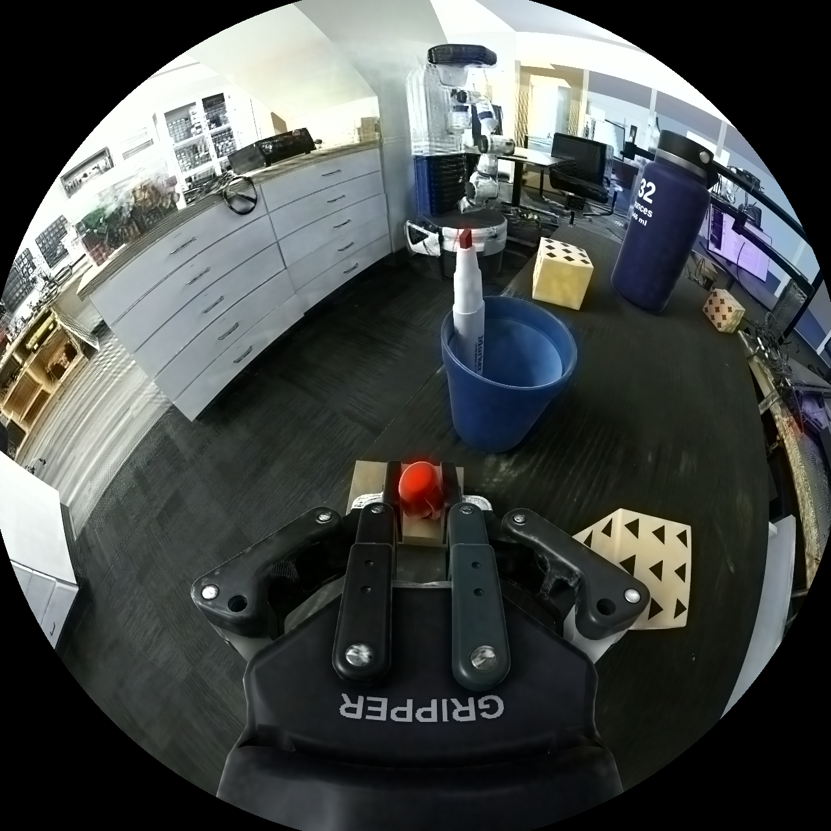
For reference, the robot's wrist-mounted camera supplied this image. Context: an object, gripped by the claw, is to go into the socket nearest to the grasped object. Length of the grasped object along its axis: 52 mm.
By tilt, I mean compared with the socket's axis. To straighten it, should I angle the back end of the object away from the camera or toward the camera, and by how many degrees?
Away from the camera, 6 degrees
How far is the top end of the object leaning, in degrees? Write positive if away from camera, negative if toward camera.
-6°
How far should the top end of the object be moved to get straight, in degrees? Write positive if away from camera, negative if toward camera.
+6°
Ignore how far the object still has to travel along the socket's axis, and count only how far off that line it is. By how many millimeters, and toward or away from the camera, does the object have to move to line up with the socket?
2.0 mm away from the camera.
